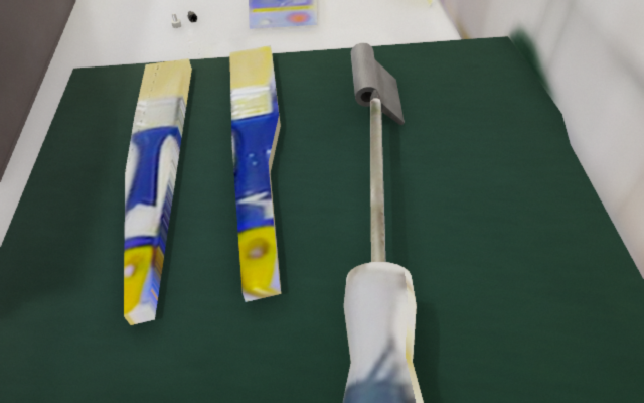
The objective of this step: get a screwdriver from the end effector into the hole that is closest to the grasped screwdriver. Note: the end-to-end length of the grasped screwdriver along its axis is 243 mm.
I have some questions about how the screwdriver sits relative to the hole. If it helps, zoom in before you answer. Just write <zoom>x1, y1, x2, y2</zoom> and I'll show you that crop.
<zoom>310, 40, 420, 150</zoom>
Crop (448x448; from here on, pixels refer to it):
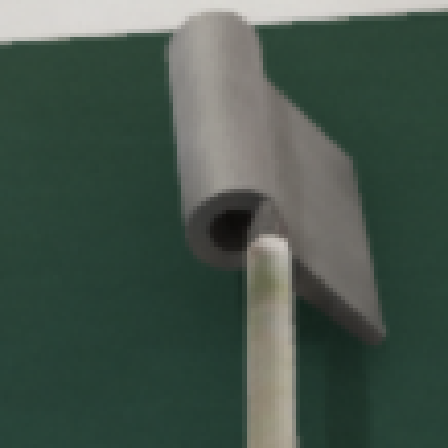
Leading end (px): [267, 205]
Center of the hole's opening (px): [235, 230]
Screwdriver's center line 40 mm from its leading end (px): [275, 410]
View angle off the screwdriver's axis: 38 deg
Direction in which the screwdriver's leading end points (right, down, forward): [0.05, -0.78, 0.63]
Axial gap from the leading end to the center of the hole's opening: 2.6 mm
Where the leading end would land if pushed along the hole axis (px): [265, 193]
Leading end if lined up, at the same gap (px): [237, 242]
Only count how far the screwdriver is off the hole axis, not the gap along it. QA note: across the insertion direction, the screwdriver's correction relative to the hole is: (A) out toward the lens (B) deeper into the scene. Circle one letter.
B
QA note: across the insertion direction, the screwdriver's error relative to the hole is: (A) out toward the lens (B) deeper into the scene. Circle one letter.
A
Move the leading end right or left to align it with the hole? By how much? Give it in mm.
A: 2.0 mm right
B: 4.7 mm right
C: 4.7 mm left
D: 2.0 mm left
C
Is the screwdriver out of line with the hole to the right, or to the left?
right
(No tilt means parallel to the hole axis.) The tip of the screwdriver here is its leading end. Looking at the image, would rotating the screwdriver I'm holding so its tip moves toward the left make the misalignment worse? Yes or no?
No
